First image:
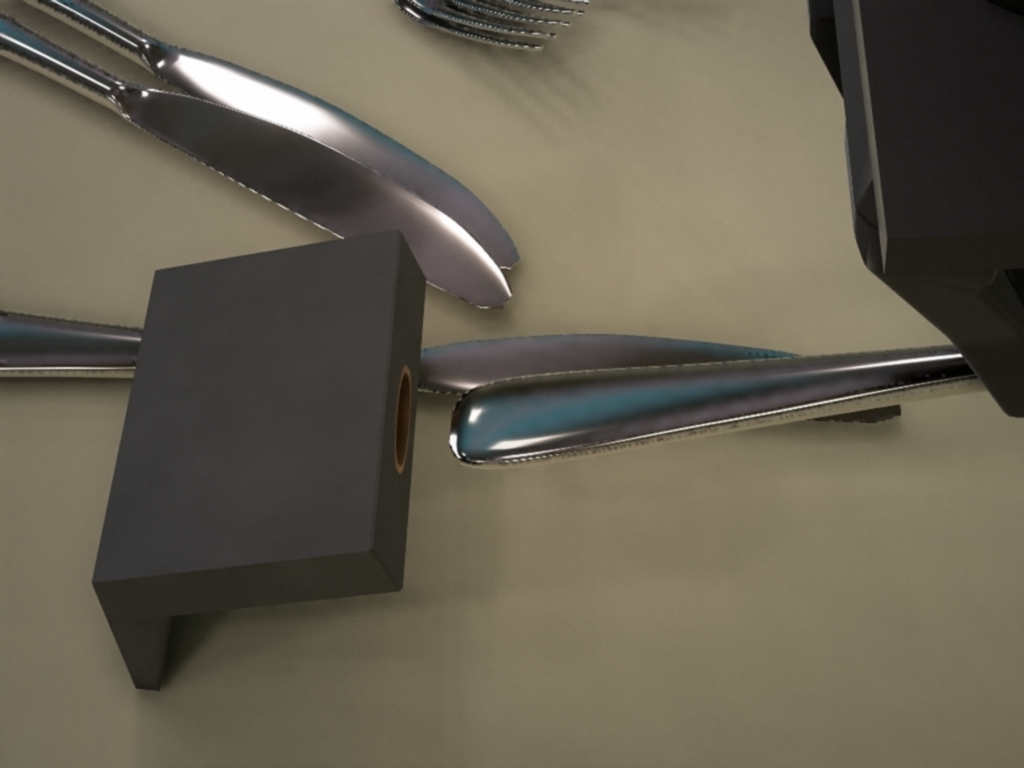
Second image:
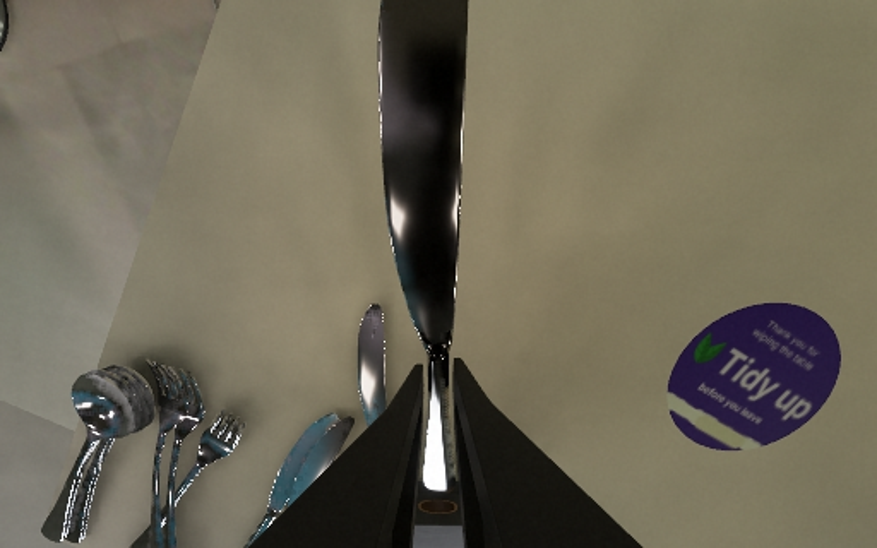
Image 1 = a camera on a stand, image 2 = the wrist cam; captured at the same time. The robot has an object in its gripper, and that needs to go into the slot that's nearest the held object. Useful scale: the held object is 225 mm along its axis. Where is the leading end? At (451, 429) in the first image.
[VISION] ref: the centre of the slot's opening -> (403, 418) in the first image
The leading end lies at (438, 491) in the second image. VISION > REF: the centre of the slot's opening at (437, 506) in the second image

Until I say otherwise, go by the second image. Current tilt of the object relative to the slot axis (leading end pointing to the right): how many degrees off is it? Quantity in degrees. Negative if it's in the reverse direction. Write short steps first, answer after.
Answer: Leading end at (438, 491)
50 mm back along its center line: (438, 445)
If it were straight, that would be at (437, 446)
The difference has a component of 1.3 px to the right
At about 2.09 px/mm, that's 1.3 / 2.09 = 0.6 mm
Its rear end leans asin(0.6 / 50) = 1° that way, so its leading end points to the left
Answer: -1
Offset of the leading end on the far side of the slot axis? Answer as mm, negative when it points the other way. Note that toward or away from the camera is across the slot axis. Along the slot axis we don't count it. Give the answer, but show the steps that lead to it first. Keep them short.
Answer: The second image: leading end at (438, 491), slot at (437, 506)
The first image: leading end at (451, 429), slot at (403, 418)
Let g be the gap along the axis, d the offset away from the second image's camera, and s the offset to the right in the second image
s ≈ 0.9 mm
In the second image it looks 6.6 mm out along the axis: 0.31 g + 0.95 d - 0.01 s = 6.6
In the first image it looks 8.3 mm out along the axis: 0.95 g + 0.27 d - 0.16 s = 8.3
Solving: g = 7.6 mm, d = 4.5 mm
Answer: 4.5
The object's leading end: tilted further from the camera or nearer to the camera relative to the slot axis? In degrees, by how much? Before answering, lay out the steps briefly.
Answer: Leading end at (438, 491)
50 mm back along its center line: (438, 445)
If it were straight, that would be at (437, 446)
The difference has a component of 0.7 px further from the camera
At about 2.19 px/mm, that's 0.7 / 2.19 = 0.3 mm
Its rear end leans asin(0.3 / 50) = 0° that way
Answer: 0°
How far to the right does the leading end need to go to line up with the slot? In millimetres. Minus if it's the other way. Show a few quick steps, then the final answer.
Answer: Leading end at (438, 491), slot at (437, 506)
Gap along the axis ≈ 7.6 mm
Pushed straight in, it lands at (438, 497)
Its miss has a component of 1.5 px to the right
Scale that way ≈ 1.72 px/mm
Offset = 1.5 / 1.72 = 0.9 mm
Answer: -0.9
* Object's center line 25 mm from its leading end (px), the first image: (589, 412)
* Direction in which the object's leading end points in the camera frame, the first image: [-0.96, 0.12, 0.25]
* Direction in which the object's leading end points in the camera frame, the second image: [0.00, 0.85, 0.53]
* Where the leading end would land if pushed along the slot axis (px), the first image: (411, 434)
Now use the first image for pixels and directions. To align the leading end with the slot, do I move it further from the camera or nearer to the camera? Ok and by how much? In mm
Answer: Nearer, 3.3 mm
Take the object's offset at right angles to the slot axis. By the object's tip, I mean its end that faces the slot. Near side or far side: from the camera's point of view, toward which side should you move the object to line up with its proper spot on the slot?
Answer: Near side
